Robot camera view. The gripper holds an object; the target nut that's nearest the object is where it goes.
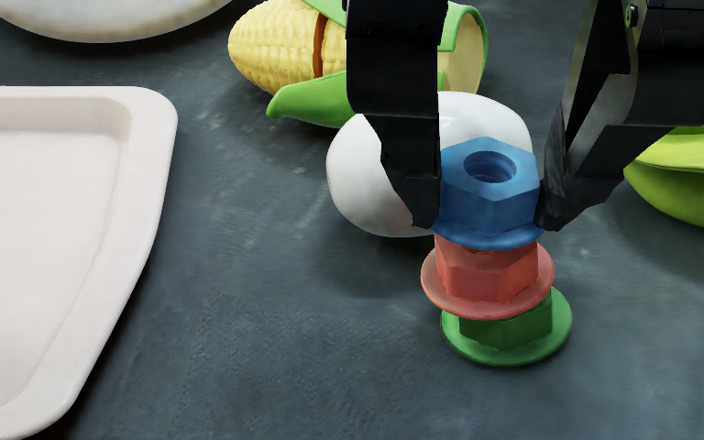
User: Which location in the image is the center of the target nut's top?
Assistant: (485, 237)
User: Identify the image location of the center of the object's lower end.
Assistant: (483, 208)
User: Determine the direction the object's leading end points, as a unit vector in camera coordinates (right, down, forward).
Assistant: [-0.08, 0.78, 0.62]
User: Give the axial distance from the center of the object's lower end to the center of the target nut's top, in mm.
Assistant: 8.2 mm
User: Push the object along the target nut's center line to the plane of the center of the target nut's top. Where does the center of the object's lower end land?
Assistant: (484, 233)
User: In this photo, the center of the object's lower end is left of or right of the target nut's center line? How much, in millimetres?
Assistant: left, 0.2 mm
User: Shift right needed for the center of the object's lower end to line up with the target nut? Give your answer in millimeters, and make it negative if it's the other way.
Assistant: 0.2
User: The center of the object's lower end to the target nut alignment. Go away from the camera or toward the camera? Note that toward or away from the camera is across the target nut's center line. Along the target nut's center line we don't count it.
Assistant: toward
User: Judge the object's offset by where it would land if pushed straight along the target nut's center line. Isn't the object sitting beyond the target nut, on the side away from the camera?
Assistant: Yes
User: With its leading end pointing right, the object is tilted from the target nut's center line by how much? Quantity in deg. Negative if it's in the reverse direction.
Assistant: -10
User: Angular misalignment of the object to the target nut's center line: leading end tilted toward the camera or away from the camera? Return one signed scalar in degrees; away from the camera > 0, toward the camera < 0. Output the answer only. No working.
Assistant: -1
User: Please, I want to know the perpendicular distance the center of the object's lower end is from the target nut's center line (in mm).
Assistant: 1.6 mm
